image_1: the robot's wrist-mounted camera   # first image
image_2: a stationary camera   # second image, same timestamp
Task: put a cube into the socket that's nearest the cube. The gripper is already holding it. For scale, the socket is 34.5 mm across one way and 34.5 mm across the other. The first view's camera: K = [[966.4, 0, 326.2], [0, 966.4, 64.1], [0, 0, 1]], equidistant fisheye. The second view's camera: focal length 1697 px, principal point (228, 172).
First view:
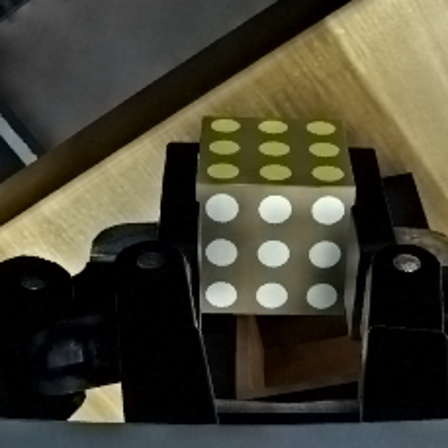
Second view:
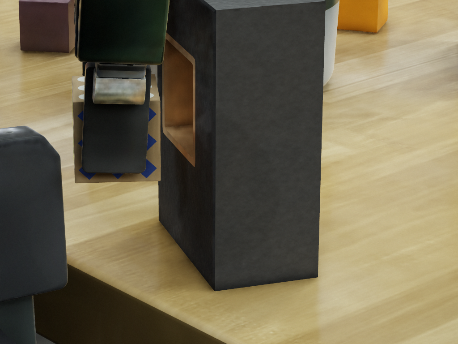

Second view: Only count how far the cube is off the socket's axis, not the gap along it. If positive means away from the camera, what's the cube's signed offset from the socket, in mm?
-8 mm
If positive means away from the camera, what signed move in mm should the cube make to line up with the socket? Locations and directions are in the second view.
+8 mm
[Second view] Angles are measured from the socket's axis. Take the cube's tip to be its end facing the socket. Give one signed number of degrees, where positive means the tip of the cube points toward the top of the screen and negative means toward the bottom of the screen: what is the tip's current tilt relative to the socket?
-4
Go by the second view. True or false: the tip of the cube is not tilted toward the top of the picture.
True
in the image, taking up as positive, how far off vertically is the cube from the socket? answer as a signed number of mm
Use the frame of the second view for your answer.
-10 mm
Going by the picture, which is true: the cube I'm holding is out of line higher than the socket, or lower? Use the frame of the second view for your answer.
lower
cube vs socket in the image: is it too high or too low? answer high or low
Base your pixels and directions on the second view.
low
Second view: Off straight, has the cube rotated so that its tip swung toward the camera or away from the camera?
Toward the camera
